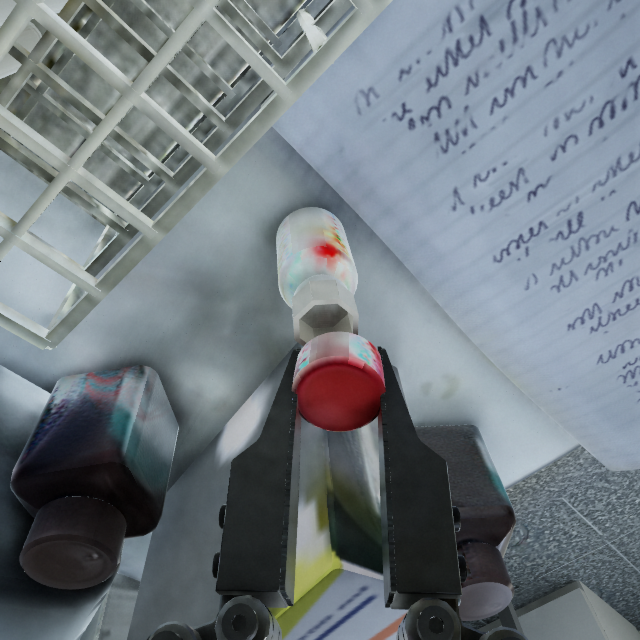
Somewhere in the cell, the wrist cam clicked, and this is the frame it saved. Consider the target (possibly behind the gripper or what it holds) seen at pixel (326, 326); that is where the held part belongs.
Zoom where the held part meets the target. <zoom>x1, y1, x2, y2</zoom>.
<zoom>240, 240, 450, 450</zoom>
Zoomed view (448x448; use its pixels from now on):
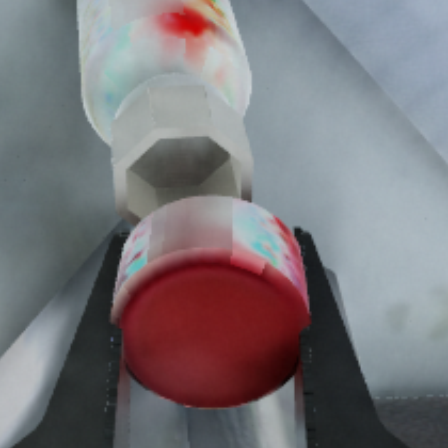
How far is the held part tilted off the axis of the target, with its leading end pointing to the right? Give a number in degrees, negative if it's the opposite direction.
+7
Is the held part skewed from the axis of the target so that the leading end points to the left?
No
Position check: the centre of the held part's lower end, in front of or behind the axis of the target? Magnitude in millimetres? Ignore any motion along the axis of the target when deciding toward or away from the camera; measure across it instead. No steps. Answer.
Behind, 10.4 mm
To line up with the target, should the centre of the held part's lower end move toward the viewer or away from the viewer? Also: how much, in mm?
Toward, 10.4 mm
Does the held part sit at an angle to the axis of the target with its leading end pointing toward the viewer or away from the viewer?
Away
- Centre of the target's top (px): (183, 185)
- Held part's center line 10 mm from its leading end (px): (210, 322)
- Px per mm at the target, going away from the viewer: 6.8
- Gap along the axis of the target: 4.6 mm
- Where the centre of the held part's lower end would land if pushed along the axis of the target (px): (207, 250)
